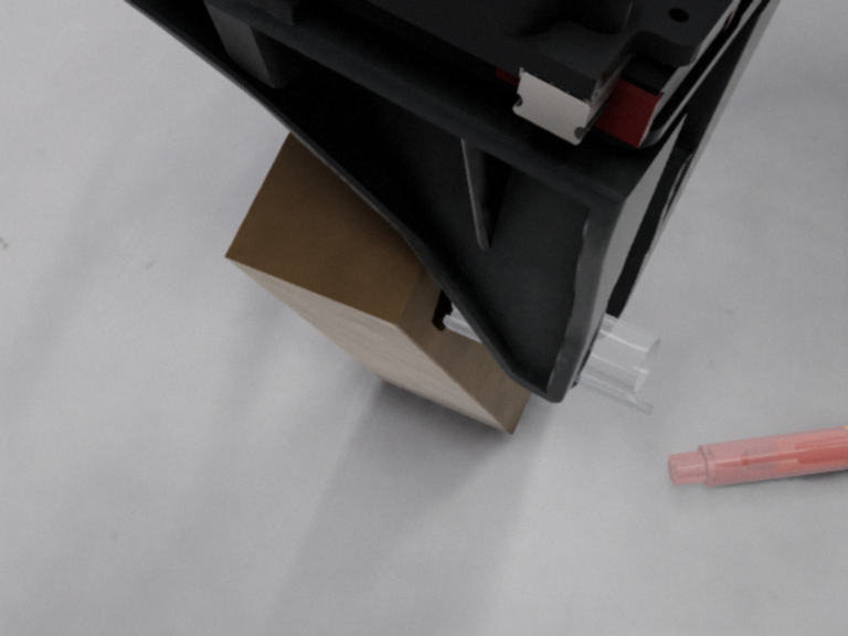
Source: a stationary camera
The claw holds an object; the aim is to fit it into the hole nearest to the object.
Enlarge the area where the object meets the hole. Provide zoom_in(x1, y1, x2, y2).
zoom_in(360, 160, 700, 500)
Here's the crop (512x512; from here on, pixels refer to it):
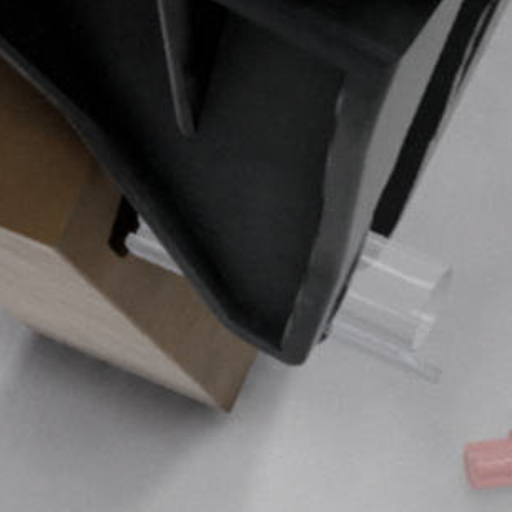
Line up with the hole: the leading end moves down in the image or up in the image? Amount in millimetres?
up, 0.5 mm
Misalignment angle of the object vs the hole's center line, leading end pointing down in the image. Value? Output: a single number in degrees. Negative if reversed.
-4
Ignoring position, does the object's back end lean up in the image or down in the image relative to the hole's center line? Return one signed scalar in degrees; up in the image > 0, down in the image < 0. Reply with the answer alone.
-4
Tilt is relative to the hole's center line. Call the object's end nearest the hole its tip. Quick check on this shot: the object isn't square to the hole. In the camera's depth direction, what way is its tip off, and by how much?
Toward the camera, 3°
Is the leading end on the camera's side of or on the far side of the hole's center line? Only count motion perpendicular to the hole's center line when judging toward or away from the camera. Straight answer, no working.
far side
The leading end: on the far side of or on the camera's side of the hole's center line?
far side
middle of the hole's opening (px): [144, 191]
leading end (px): [153, 198]
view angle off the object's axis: 70°
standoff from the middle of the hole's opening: 0.8 mm
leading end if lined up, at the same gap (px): [149, 192]
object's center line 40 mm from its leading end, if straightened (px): [434, 302]
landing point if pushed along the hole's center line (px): [148, 196]
